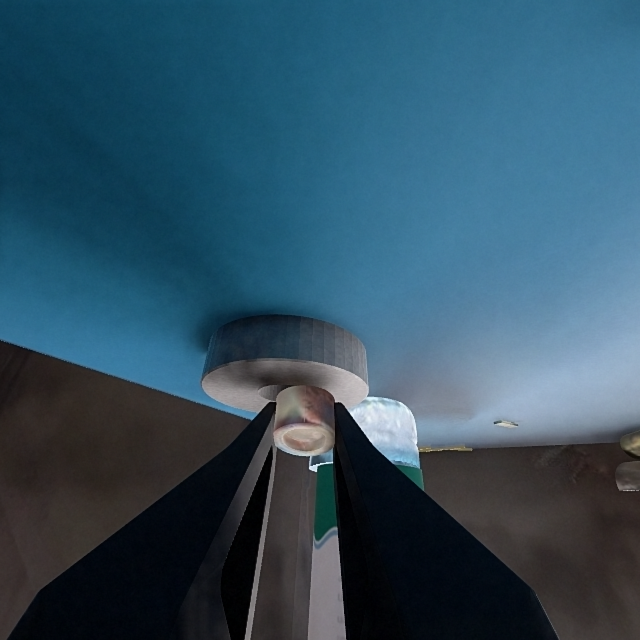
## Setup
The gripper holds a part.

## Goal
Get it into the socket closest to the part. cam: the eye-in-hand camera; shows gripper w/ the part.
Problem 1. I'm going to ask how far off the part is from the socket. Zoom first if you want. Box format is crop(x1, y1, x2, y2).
crop(230, 300, 410, 480)
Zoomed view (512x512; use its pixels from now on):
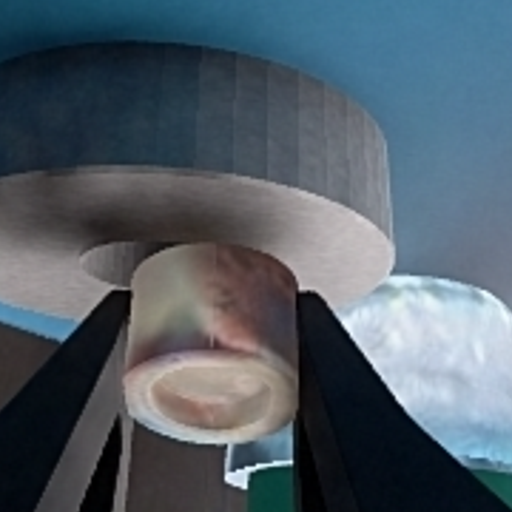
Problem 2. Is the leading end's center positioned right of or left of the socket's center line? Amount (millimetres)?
8 mm right
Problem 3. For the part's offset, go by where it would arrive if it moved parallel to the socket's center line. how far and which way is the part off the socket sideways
8 mm right
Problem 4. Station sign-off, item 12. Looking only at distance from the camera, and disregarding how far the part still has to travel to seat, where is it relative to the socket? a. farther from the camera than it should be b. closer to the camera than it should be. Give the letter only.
b
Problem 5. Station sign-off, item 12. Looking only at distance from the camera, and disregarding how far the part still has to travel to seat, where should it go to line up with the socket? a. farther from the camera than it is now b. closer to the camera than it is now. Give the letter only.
a
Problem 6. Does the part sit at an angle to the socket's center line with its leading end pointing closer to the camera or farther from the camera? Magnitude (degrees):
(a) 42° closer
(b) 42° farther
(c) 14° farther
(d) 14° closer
c
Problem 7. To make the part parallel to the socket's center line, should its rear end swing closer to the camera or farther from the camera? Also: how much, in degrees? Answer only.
14° farther
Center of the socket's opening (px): (159, 268)
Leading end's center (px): (215, 289)
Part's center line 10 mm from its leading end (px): (211, 361)
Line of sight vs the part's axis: 59°
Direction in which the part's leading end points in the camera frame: [0.01, -0.69, 0.73]
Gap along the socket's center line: 6 mm
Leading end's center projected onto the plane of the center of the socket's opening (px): (216, 248)
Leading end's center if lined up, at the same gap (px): (156, 307)
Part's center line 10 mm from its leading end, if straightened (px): (211, 368)
